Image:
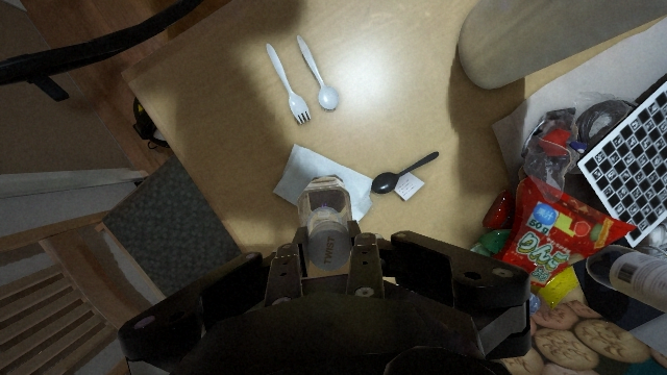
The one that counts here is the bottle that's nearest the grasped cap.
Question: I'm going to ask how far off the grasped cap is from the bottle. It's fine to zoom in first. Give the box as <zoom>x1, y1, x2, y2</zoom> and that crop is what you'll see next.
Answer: <zoom>280, 180, 390, 290</zoom>
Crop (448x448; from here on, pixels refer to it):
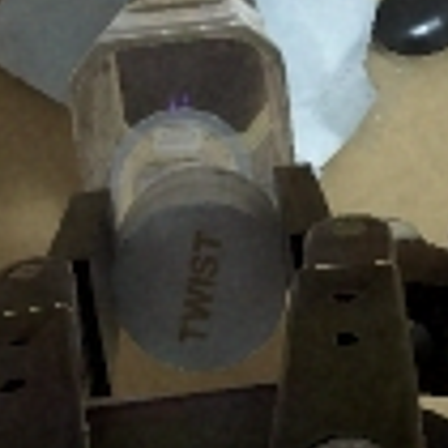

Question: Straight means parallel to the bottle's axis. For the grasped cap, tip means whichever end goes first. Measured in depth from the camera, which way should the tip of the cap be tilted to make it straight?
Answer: Toward the camera

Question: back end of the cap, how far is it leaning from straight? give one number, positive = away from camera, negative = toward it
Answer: -4°

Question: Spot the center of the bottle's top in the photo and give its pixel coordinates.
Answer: (177, 208)

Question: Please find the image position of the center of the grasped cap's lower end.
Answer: (202, 248)

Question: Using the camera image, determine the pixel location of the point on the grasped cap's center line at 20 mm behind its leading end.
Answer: (201, 285)

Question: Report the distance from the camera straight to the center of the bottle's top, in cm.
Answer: 18.9 cm

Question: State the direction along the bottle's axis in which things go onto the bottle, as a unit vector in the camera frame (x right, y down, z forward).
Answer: [-0.02, -0.14, 0.99]

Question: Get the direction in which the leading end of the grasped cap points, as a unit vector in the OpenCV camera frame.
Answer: [-0.01, -0.07, 1.00]

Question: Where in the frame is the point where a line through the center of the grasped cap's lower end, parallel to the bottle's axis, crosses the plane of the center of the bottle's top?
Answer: (202, 216)
